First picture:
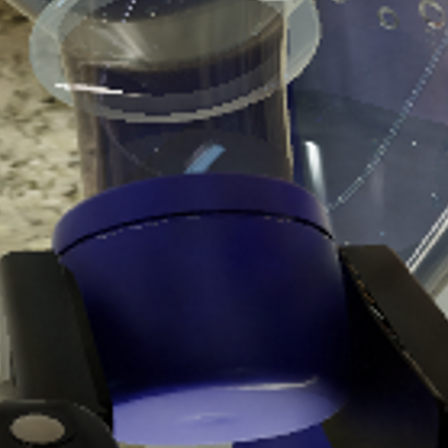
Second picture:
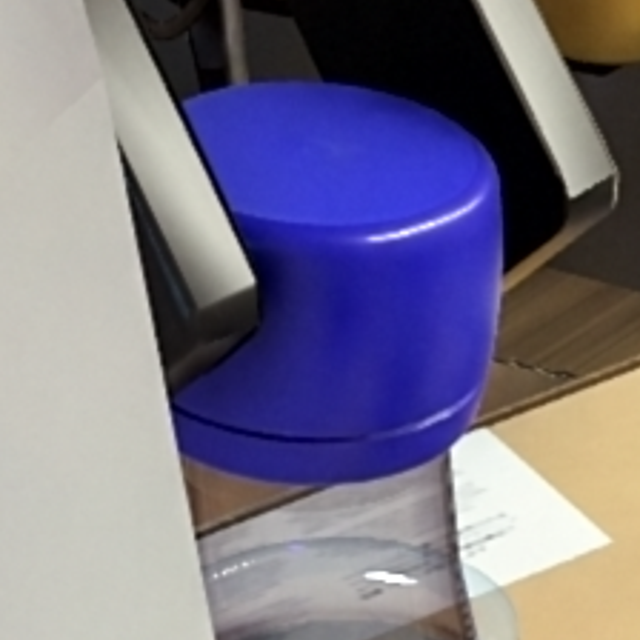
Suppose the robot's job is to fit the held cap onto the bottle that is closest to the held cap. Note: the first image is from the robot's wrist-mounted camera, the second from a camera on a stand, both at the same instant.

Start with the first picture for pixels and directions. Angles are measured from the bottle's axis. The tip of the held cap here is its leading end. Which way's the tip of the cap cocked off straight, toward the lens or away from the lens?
Toward
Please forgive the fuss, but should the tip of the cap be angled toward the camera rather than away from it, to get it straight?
No
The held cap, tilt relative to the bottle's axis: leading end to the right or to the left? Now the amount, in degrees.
1 degree left
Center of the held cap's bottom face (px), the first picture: [185, 220]
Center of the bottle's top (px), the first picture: [186, 183]
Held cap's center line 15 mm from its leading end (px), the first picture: [201, 354]
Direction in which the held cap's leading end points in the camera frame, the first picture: [-0.02, -0.91, 0.41]
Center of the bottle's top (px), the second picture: [312, 444]
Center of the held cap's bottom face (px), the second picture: [301, 394]
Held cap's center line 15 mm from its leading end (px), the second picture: [310, 229]
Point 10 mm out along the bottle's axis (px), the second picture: [304, 334]
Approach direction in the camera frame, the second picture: [0.03, 0.86, 0.52]
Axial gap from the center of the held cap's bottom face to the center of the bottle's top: 4.7 mm
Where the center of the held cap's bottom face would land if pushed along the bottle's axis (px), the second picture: [305, 445]
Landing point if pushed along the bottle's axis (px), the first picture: [181, 183]
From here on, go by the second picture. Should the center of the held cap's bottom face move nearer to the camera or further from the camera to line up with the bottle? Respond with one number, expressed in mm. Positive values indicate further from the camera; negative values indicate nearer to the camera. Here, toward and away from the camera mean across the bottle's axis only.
+0.2
